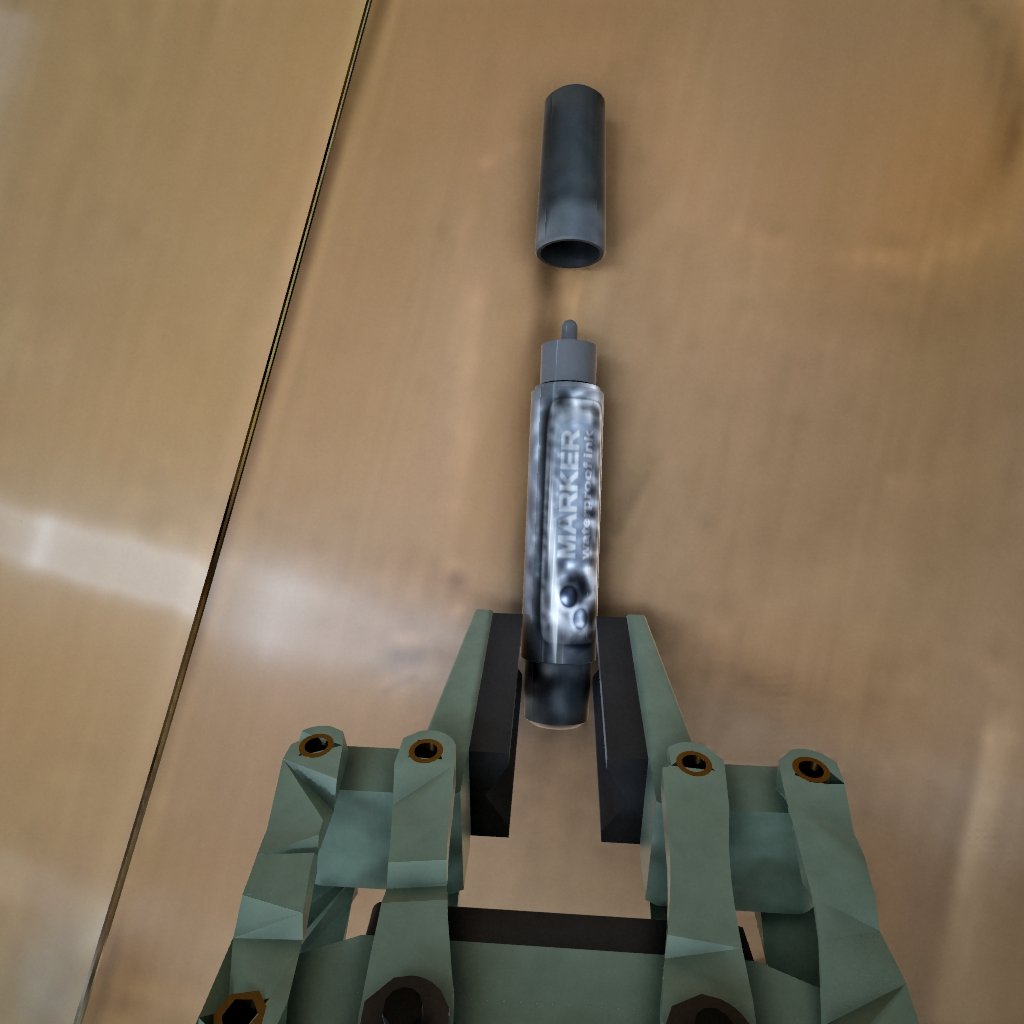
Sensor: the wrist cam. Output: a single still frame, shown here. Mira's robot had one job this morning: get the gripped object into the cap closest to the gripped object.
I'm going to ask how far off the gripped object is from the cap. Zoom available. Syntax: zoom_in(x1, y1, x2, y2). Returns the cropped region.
zoom_in(380, 210, 760, 590)
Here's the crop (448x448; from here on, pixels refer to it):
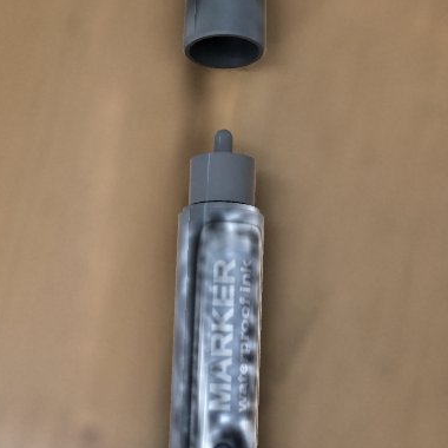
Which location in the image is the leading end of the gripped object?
[224, 129]
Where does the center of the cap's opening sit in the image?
[224, 52]
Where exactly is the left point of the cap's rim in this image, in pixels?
[188, 52]
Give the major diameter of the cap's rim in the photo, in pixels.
70
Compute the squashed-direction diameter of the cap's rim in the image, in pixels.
31
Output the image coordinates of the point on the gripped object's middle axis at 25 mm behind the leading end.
[220, 240]
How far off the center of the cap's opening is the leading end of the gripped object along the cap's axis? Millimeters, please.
19.2 mm
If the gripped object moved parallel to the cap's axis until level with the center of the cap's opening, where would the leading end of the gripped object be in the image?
[226, 46]
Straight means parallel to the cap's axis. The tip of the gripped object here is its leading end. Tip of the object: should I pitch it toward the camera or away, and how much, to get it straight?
Away, 2°
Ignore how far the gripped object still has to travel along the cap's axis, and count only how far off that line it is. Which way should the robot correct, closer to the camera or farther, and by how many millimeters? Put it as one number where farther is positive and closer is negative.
+3.0 mm
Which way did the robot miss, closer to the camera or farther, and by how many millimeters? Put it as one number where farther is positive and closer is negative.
-3.0 mm
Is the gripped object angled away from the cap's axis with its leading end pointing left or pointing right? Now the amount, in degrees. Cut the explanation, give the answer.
0°
